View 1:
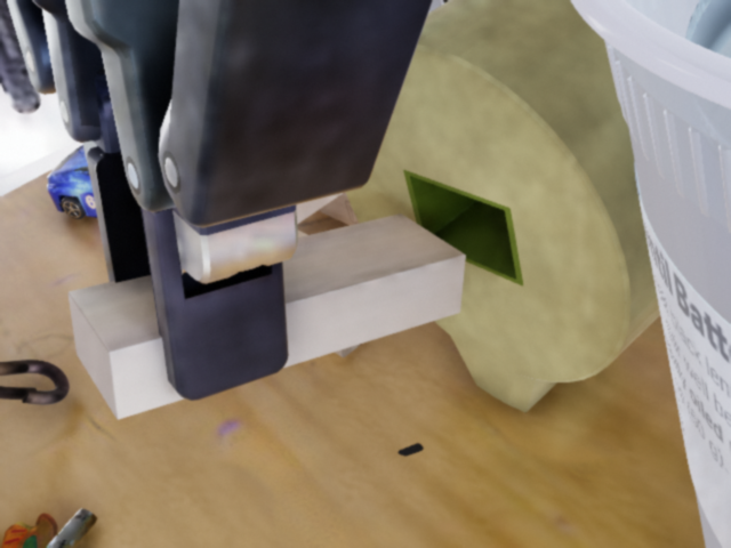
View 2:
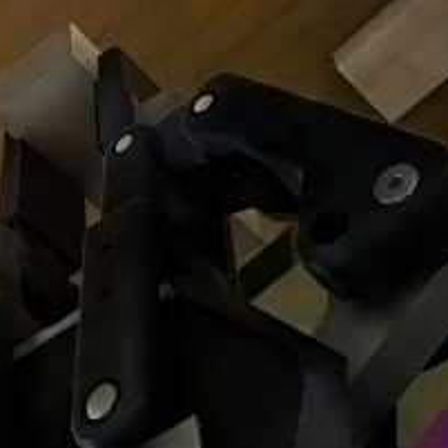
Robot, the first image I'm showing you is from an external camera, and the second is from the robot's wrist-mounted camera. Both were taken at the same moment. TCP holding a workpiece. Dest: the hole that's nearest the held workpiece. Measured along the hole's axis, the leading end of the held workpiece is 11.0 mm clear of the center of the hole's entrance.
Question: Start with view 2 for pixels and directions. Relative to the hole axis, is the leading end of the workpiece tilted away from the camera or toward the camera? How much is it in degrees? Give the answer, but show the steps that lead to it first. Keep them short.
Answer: If it were straight, the workpiece would be seen about 70° from end-on
It's seen about 50° from end-on
Its tail end leans 70 - 50 = 20° toward the camera, so its leading end points away from the camera
Answer: Away, 20 deg
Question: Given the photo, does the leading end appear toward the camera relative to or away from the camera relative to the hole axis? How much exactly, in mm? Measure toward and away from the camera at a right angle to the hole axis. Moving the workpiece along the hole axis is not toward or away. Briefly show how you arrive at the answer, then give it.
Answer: View 2: leading end at [223, 247], hole at [251, 279]
View 1: leading end at [430, 261], hole at [462, 226]
Let g be the gap along the axis, d the offset away from view 2's camera, and s the offset downward in view 2
s ≈ -1.1 mm
In view 2 it looks 11.0 mm out along the axis: 0.92 g + 0.38 d = 11.0
In view 1 it looks 1.8 mm across the axis (down is positive): 0.94 d + 0.33 s = 1.8
Solving: g = 11.0 mm, d = 2.3 mm
Answer: Away, 2.3 mm
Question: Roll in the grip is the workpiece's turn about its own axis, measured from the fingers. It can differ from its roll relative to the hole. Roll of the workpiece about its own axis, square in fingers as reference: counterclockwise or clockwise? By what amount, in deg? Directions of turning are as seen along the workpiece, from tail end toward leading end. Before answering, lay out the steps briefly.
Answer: Across its leading end, its midline runs from [186, 269] to [260, 224]
Square in the fingers, that would run from [187, 270] to [259, 223]
So it's rolled about 2° clockwise
Answer: Clockwise, 2 deg
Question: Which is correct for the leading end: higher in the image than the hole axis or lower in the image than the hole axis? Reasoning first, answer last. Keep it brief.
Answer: Leading end at [223, 247], hole at [251, 279]
Gap along the axis ≈ 11.0 mm
Pushed straight in, it lands at [252, 273]
Its miss has a component of 4.3 px up in the image
Scale that way ≈ 3.76 px/mm
Offset = 4.3 / 3.76 = 1.1 mm
Answer: Higher
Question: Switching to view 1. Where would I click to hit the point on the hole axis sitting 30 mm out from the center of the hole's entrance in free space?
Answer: [366, 301]
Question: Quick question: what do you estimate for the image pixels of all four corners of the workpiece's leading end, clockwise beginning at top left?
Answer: [401, 212], [466, 254], [461, 313], [398, 267]
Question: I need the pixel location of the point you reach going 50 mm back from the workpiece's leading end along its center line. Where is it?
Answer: [223, 318]
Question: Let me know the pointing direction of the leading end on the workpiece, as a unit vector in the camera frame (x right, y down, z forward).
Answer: [0.84, -0.23, 0.49]
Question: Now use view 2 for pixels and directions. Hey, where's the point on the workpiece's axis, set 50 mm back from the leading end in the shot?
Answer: [103, 136]
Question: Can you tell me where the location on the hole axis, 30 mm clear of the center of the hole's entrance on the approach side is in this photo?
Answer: [170, 205]
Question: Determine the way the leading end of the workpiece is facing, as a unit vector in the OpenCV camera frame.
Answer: [0.61, 0.62, 0.50]
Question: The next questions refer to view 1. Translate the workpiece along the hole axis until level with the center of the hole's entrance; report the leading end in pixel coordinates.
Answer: [463, 235]
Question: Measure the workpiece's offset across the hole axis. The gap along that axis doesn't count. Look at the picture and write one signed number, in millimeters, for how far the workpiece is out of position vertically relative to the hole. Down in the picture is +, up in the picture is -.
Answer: +1.8 mm
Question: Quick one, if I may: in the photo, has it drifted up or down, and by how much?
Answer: Down, 1.8 mm
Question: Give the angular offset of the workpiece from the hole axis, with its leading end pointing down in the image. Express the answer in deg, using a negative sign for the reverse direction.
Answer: 19
